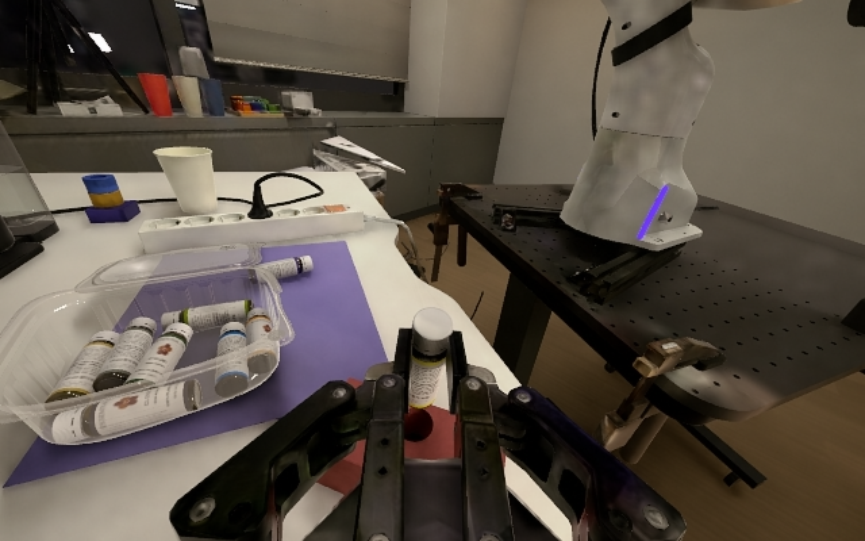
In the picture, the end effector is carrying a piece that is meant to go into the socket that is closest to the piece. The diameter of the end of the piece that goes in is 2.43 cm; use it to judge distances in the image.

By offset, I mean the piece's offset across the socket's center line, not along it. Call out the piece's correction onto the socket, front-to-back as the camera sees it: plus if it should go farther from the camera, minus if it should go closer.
-9.6 mm

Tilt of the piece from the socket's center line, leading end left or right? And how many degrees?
Left, 3 deg

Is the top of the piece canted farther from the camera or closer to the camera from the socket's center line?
Closer

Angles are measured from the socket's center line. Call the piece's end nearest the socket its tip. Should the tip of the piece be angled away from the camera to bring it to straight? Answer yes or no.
no

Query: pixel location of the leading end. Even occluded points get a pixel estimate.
(418, 392)

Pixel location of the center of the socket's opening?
(414, 423)

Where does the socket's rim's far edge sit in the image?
(416, 407)

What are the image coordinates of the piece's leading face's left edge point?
(401, 390)

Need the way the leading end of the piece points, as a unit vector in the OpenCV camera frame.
[-0.12, 0.72, 0.69]

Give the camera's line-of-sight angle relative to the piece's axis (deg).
26 deg

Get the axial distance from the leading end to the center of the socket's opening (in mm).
19.9 mm

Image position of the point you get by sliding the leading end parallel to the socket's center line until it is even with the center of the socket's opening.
(417, 411)

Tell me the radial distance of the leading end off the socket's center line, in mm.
9.7 mm
